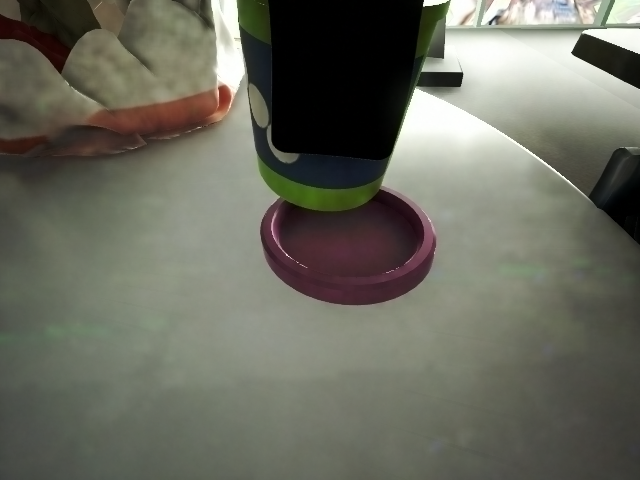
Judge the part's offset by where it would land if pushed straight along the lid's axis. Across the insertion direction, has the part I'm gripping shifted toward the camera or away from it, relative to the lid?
It has shifted away from the camera.
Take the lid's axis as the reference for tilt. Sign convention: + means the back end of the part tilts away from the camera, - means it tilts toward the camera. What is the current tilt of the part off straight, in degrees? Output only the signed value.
-6
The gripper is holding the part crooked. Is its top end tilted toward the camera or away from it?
toward
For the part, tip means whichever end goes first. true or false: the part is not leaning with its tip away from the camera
false
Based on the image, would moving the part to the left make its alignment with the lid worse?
Yes
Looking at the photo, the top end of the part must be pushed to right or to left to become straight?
left
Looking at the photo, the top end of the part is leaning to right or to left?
right
